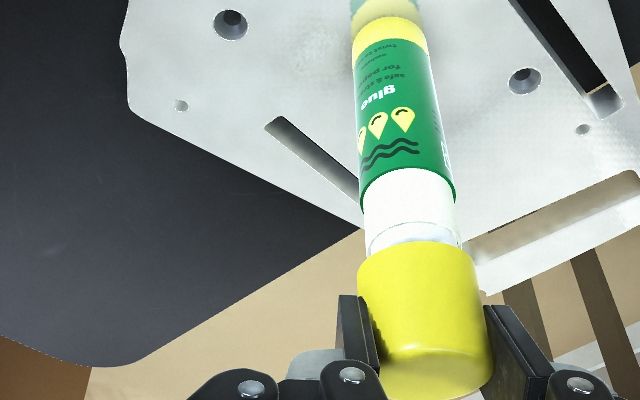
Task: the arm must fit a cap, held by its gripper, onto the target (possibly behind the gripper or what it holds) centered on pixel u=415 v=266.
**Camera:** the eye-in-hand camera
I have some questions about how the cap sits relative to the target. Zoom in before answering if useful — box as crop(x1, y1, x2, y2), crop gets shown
crop(300, 90, 610, 400)
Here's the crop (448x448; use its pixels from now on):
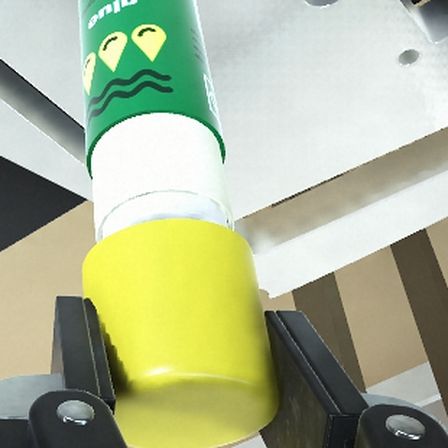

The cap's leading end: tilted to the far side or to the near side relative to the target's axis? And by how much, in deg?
Near side, 5.3 degrees

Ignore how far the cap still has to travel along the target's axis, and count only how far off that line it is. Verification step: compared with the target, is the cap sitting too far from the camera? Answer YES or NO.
NO
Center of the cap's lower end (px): (166, 266)
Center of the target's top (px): (167, 254)
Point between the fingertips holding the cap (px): (171, 349)
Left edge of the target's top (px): (103, 261)
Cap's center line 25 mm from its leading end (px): (182, 393)
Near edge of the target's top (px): (162, 213)
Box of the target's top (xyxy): [103, 213, 231, 292]
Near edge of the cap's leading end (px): (161, 218)
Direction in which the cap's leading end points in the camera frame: [-0.01, -0.78, 0.63]
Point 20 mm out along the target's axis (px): (177, 343)
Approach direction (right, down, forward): [0.01, -0.72, 0.70]
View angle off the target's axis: 52.1 degrees
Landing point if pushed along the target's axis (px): (163, 237)
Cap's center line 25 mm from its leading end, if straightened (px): (181, 387)
